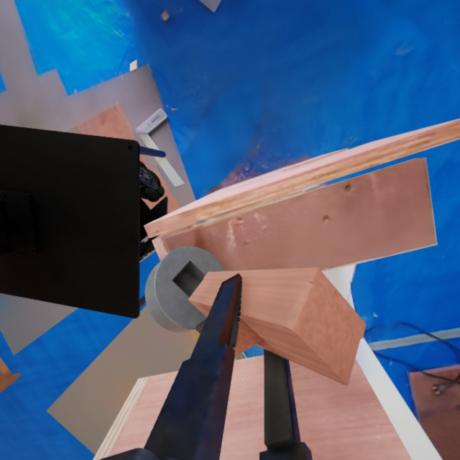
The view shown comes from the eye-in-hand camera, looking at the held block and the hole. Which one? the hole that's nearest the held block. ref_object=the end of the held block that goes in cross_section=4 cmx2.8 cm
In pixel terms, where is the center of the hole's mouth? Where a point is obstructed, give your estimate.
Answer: (196, 284)

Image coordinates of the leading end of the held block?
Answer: (214, 300)

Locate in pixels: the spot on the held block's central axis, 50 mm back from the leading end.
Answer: (249, 307)

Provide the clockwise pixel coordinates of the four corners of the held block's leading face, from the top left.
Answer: (208, 271), (239, 300), (221, 329), (186, 299)

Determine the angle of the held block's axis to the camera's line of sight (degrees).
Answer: 27°

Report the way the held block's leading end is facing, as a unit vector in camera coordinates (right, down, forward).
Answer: [-0.51, 0.18, 0.84]

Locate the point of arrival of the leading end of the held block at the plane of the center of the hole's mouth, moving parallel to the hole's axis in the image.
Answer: (195, 308)

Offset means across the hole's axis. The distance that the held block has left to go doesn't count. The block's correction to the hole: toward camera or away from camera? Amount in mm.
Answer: Away from camera, 11 mm.

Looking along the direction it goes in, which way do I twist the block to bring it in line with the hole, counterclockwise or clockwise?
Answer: Twist it 4° clockwise.

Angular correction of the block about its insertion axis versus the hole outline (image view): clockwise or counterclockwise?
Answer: clockwise

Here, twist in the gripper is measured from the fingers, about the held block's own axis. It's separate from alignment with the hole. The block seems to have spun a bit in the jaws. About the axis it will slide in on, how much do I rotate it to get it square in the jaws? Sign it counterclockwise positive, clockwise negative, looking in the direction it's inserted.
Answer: -10°

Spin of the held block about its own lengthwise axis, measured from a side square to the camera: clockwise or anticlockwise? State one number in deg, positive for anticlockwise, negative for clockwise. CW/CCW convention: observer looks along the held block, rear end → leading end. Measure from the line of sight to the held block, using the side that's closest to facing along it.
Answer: -26

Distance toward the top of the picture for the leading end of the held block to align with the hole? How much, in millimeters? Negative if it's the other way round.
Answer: 20

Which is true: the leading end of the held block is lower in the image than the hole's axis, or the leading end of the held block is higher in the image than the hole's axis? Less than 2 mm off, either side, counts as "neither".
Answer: lower

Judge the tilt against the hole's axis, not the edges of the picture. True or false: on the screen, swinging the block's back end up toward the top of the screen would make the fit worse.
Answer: False

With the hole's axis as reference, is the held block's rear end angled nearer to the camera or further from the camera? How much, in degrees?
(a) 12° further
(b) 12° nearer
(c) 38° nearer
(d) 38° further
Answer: b

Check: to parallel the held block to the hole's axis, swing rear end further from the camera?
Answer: yes
